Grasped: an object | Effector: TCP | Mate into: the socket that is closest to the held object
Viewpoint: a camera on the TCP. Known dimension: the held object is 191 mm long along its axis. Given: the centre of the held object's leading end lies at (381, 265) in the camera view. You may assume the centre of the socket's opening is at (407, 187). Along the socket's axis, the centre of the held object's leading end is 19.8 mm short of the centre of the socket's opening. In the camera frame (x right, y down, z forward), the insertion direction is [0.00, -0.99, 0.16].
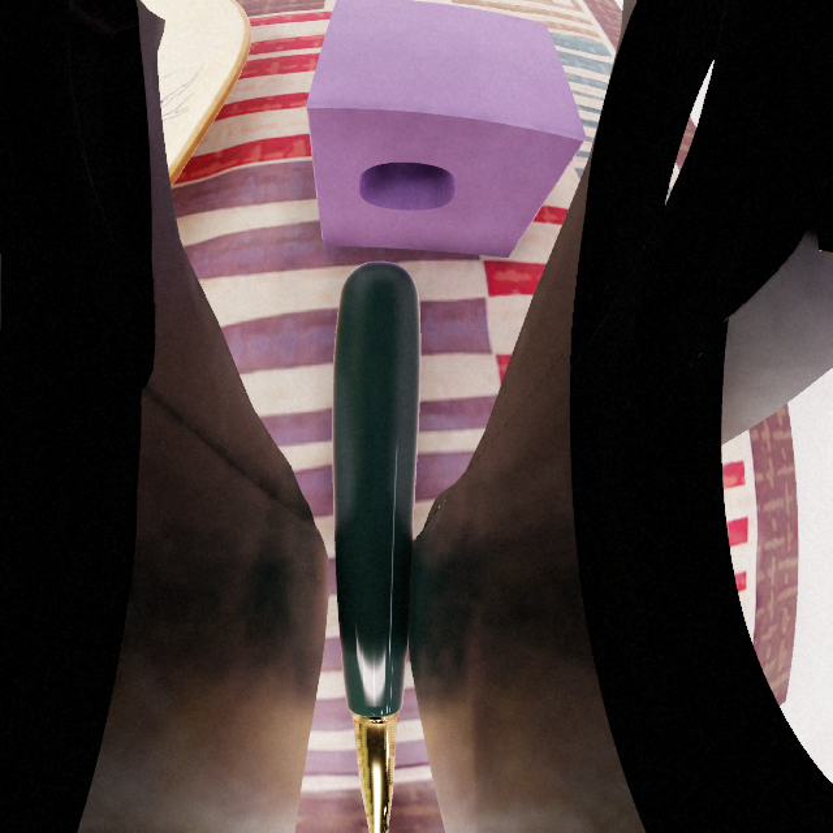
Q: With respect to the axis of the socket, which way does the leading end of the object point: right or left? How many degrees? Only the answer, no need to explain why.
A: 0°
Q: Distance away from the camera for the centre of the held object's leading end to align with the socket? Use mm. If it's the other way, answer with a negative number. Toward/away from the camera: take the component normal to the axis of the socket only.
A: -0.4
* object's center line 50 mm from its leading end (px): (373, 532)
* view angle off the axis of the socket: 51°
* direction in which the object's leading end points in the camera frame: [0.01, -0.99, 0.16]
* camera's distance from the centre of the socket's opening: 9.7 cm
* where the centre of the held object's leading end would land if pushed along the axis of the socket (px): (384, 188)
